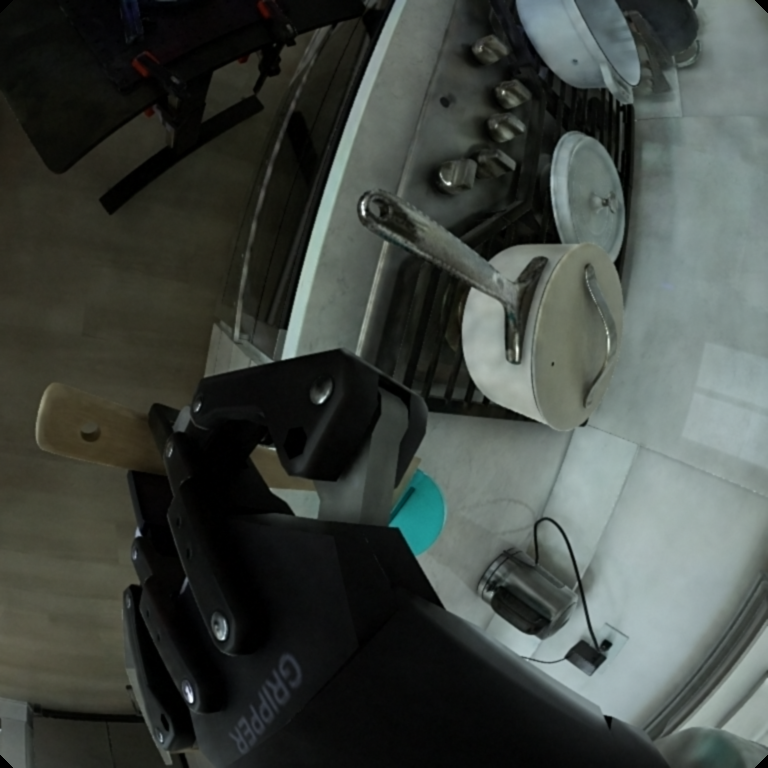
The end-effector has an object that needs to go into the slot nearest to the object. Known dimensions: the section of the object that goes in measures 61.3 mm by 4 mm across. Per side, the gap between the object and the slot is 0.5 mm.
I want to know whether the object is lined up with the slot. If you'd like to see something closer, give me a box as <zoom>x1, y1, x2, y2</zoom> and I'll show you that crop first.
<zoom>230, 350, 490, 610</zoom>
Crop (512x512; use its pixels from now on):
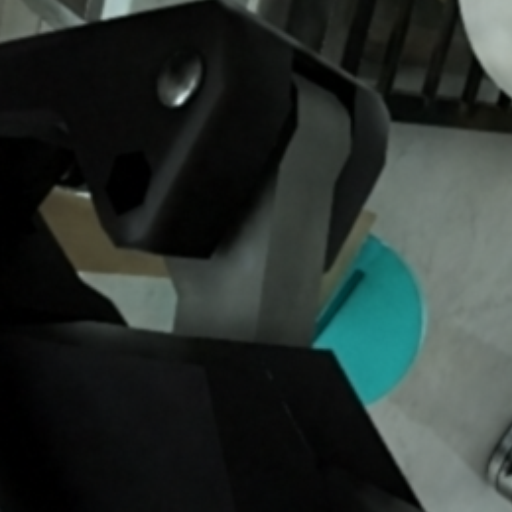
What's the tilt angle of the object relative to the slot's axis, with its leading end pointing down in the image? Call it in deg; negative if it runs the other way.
1
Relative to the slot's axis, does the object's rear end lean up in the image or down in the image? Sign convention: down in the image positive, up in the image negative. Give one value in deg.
-1
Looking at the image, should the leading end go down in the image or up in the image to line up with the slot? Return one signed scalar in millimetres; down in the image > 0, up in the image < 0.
26.4
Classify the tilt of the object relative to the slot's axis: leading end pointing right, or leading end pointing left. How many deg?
Right, 15°
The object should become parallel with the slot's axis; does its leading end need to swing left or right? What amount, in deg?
Left, 15°
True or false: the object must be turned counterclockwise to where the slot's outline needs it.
False
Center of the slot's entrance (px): (324, 320)
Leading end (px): (347, 267)
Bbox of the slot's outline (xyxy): [284, 267, 365, 371]
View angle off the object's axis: 24°
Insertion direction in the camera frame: [0.22, 0.29, 0.93]
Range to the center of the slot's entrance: 36.6 cm
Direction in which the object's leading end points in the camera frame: [0.46, 0.28, 0.84]
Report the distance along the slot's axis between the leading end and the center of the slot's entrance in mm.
Unclear from nearly end-on: about 0 to 31 mm. A look from the side would help.
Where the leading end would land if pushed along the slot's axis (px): (351, 267)
